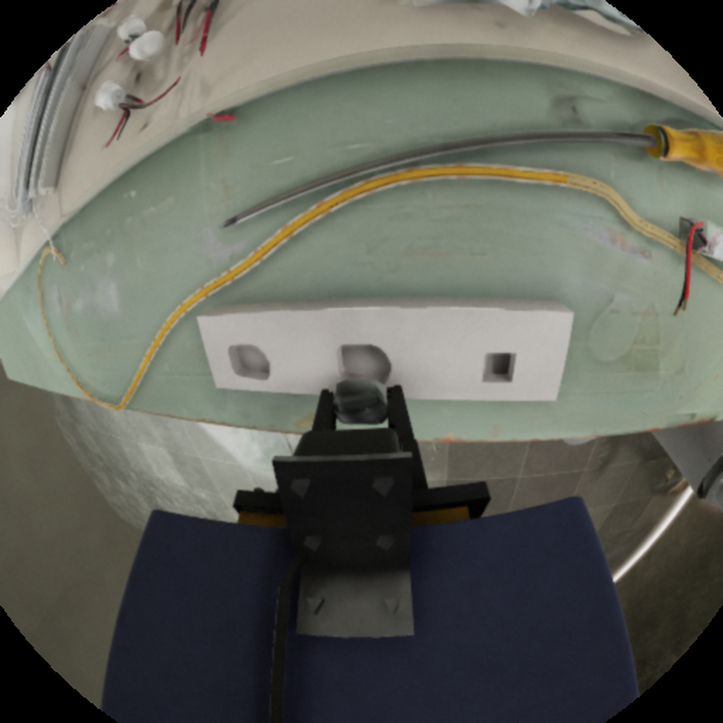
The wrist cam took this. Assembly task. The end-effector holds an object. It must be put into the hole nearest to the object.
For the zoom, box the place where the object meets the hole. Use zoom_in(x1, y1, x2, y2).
zoom_in(310, 310, 460, 460)
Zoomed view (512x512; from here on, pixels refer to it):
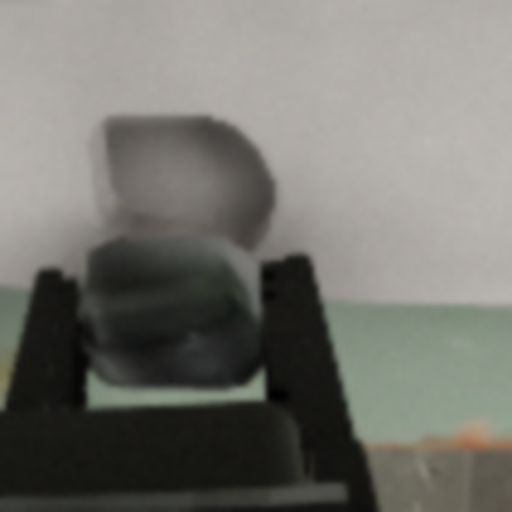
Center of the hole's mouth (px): [182, 187]
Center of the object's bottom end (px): [178, 284]
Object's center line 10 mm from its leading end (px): [178, 329]
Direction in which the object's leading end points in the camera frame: [0.00, -0.57, 0.82]
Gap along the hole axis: 5.2 mm
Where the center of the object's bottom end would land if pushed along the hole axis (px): [185, 266]
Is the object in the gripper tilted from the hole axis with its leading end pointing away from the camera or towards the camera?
Towards
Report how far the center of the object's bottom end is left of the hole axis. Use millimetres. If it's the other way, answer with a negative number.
-4.9
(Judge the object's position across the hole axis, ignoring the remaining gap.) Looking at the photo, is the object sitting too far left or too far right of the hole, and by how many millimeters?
Too far right, 4.9 mm
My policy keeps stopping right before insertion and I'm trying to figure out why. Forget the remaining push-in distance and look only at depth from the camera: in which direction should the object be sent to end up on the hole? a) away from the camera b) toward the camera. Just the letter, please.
b
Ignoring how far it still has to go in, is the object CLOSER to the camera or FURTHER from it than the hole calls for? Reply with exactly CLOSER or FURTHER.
FURTHER
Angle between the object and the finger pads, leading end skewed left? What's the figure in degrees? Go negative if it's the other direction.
0
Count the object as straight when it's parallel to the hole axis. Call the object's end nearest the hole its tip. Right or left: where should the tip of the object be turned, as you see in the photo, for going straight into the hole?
right
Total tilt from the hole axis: 15°
